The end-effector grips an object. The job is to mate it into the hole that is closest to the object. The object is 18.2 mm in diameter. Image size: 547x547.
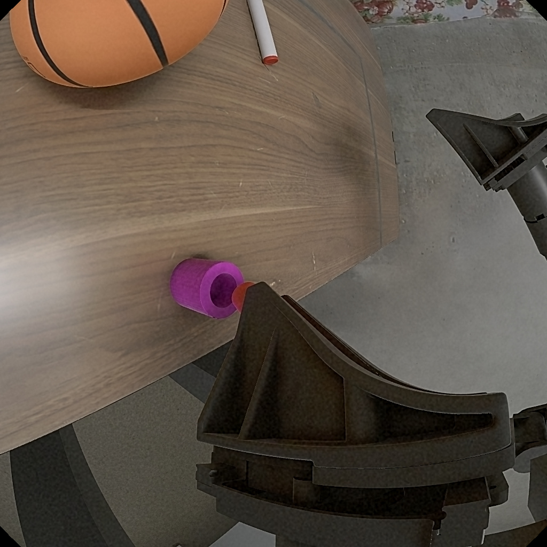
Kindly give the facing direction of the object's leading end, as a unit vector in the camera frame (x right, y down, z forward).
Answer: [-0.49, -0.44, 0.75]
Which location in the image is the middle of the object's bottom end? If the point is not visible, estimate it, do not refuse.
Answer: (245, 295)
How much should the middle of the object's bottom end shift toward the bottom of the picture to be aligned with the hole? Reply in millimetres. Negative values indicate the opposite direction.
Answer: +0.3
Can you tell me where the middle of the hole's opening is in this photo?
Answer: (224, 290)
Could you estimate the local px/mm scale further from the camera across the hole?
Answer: 1.2
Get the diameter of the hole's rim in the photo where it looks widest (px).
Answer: 35 px
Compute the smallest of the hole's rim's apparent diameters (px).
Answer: 27 px
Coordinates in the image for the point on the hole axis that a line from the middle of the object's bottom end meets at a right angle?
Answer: (244, 295)
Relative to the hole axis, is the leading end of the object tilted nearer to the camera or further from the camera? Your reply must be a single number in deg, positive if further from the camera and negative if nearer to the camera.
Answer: +12.4
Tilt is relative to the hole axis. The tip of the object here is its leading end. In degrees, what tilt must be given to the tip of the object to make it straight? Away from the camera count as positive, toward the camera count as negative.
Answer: -12.4°
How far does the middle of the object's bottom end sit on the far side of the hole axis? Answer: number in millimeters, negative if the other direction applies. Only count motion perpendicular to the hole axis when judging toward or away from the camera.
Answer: +0.7
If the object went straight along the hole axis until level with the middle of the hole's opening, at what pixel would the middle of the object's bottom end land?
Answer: (224, 290)
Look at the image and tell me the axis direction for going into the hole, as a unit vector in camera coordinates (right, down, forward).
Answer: [-0.77, -0.10, 0.62]
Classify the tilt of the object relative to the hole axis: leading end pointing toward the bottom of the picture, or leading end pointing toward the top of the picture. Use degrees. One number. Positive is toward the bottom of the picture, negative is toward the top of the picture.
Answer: -23.6
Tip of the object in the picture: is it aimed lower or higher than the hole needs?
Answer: higher
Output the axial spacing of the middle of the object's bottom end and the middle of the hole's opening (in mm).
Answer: 19.0 mm
